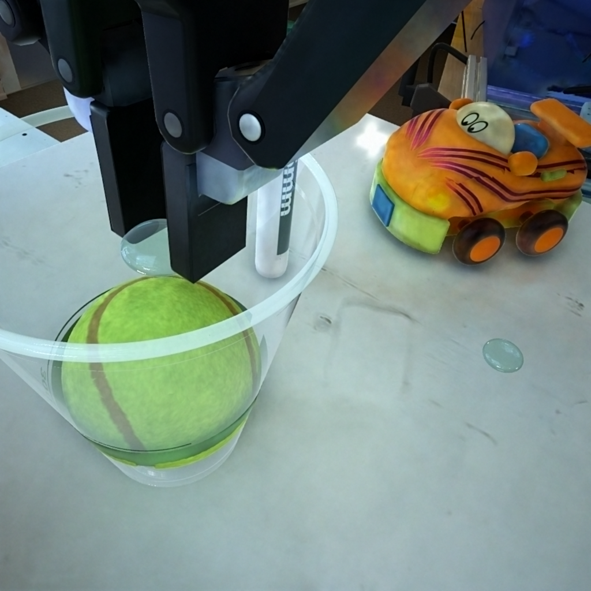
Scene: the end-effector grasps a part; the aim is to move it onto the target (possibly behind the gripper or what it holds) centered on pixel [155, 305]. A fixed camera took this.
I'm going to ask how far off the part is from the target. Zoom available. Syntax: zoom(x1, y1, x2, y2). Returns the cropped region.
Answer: zoom(80, 190, 240, 350)
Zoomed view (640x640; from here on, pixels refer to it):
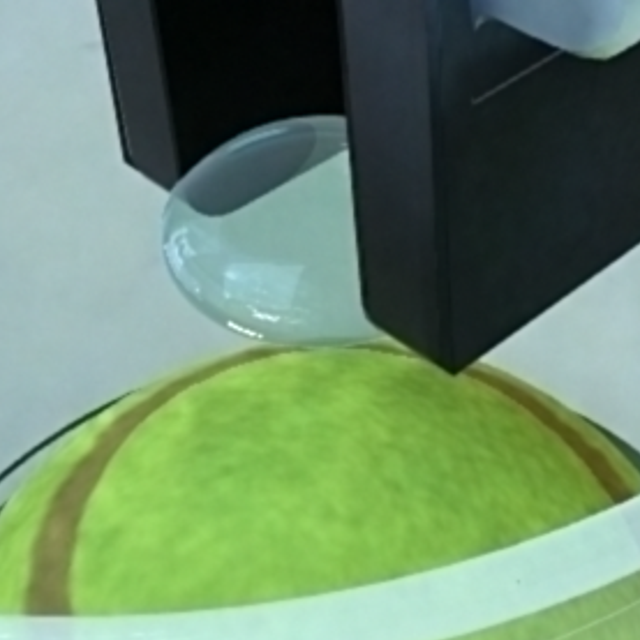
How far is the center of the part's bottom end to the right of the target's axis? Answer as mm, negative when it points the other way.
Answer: 3.7
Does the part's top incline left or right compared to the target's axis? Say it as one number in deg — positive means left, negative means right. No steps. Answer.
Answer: -1
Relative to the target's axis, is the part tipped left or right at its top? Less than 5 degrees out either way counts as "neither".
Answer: neither
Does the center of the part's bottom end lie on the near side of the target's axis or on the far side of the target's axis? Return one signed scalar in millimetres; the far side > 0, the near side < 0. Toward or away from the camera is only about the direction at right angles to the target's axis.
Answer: 1.2
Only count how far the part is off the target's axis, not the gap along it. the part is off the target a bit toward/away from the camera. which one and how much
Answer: away, 1.2 mm
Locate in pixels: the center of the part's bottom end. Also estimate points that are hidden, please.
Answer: (327,263)
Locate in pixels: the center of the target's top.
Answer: (302,460)
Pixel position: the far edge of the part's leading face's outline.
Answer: (312,172)
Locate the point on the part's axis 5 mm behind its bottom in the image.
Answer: (321,205)
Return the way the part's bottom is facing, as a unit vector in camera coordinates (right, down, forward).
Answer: [-0.11, 0.70, 0.70]
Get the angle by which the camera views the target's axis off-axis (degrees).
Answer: 43
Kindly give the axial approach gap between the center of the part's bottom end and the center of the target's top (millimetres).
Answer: 17.8
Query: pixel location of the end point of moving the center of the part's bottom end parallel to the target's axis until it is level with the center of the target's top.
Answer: (352,441)
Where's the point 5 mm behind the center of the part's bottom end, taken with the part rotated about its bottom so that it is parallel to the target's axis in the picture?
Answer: (319,206)
